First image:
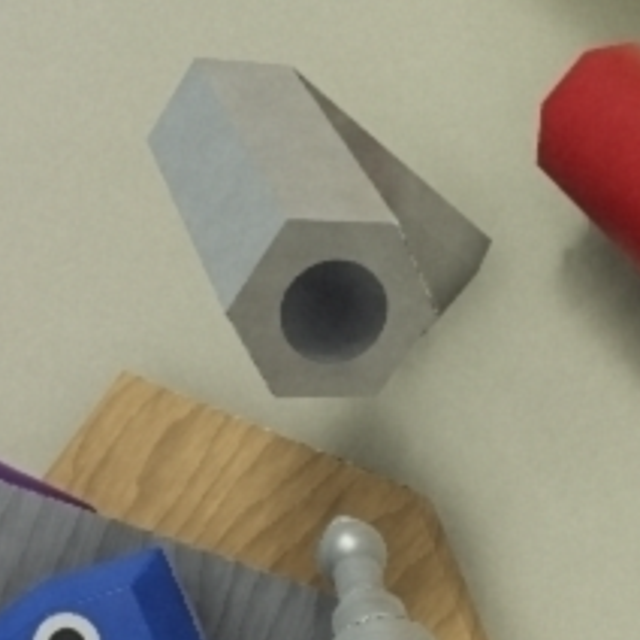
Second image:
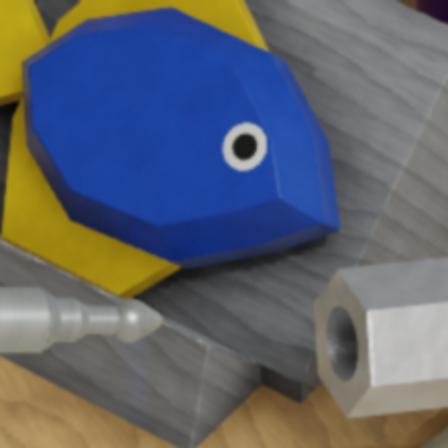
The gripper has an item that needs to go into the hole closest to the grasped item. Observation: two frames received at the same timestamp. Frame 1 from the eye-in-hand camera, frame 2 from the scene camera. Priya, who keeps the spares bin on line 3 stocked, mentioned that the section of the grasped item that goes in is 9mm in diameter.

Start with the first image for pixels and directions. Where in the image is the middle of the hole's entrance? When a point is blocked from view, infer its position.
[334, 313]

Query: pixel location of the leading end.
[342, 523]

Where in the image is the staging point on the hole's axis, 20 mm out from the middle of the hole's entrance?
[396, 422]

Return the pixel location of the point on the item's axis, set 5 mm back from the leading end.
[352, 559]

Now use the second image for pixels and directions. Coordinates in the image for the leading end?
[160, 320]

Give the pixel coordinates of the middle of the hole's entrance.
[342, 343]

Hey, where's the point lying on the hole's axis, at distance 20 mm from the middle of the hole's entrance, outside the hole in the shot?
[209, 358]

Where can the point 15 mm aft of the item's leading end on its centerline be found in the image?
[57, 320]

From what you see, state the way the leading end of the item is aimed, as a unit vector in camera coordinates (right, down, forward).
[0.94, -0.01, 0.35]

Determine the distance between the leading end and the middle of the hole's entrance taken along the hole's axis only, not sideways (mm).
23.8 mm

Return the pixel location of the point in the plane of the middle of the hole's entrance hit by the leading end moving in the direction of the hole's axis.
[318, 303]

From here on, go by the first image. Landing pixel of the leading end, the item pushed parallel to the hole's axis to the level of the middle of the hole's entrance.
[276, 383]

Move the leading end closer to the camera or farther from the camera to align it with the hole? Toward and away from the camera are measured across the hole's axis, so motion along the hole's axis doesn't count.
Closer

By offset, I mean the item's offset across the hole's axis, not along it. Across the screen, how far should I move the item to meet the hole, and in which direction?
8.0 mm to the right

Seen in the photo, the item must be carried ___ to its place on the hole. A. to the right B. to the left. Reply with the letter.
A

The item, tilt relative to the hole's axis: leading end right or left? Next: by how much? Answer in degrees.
Right, 6°

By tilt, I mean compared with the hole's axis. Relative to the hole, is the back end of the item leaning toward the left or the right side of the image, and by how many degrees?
Toward the left side, 6 degrees

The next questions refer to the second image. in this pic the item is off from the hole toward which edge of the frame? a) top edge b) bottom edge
a

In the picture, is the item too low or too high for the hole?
It's too high in the picture.
